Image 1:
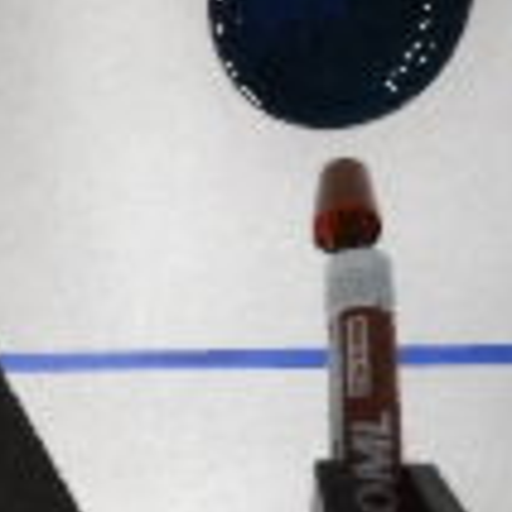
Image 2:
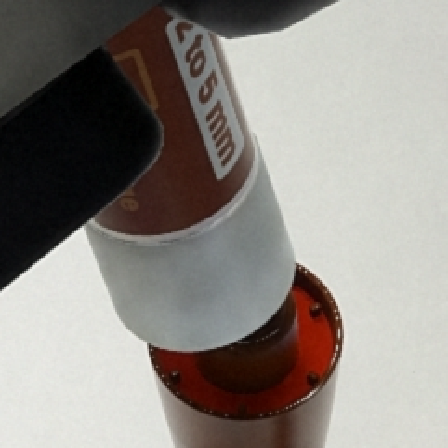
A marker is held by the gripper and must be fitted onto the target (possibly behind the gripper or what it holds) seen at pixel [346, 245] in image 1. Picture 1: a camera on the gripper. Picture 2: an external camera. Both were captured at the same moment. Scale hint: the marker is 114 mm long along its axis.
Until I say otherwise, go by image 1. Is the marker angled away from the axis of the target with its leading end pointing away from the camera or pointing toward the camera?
toward

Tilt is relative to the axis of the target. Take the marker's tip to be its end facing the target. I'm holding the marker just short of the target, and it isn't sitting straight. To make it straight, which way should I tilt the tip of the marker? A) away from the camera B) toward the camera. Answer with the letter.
A

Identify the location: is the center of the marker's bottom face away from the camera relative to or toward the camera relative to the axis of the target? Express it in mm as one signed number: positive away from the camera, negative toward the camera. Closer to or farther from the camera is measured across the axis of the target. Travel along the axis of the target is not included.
3

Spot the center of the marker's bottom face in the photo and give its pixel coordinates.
(358,266)

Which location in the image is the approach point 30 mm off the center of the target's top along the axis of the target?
(350,328)

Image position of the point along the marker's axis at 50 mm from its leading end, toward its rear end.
(365,442)

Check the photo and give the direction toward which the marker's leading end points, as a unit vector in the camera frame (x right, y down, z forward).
[0.03, -0.94, 0.33]

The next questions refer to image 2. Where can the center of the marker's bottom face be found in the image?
(204,278)

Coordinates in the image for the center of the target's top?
(243,304)

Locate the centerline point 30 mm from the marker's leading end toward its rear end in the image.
(128,67)

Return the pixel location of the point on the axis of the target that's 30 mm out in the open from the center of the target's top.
(235,132)

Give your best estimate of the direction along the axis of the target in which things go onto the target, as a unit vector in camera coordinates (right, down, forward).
[0.06, 0.52, 0.85]

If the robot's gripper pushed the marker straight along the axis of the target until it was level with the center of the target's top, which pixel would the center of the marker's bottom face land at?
(206,311)

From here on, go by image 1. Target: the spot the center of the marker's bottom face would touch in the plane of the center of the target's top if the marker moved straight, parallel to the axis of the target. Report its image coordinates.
(357,251)
